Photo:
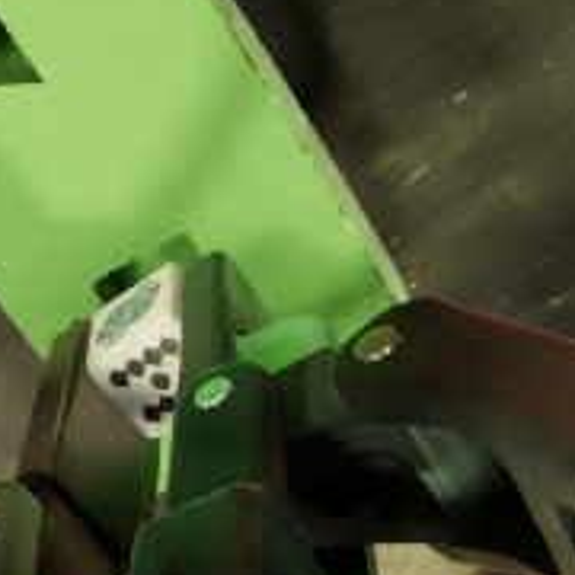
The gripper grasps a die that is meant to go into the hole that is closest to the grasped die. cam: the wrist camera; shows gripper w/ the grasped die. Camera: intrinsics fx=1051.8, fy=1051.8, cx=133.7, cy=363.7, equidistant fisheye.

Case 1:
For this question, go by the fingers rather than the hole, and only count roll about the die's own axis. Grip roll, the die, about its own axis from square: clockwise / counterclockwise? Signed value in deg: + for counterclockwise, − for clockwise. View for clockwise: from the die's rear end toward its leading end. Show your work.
Across its leading end, its midline runs from (123,348) to (206,294)
Square in the fingers, that would run from (119,345) to (209,298)
So it's rolled about 6° counterclockwise
Answer: 6
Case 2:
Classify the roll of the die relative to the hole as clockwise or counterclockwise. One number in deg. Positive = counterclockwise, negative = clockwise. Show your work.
Across its leading end, its midline runs from (123,348) to (206,294)
Matched to the hole, that would run from (120,345) to (208,297)
So it's rolled about 5° counterclockwise
Answer: 5
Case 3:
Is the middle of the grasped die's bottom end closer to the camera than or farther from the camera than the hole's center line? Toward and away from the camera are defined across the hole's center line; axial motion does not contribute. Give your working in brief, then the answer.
Leading end at (163,321), hole at (167,301)
Gap along the axis ≈ 11.5 mm
Pushed straight in, it lands at (165,286)
Its miss has a component of 14.4 px closer to the camera
Scale that way ≈ 5.41 px/mm
Offset = 14.4 / 5.41 = 2.7 mm
Answer: closer
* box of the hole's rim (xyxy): [88, 230, 244, 366]
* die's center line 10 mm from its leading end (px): (162,357)
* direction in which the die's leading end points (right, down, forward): [0.05, -0.54, 0.84]
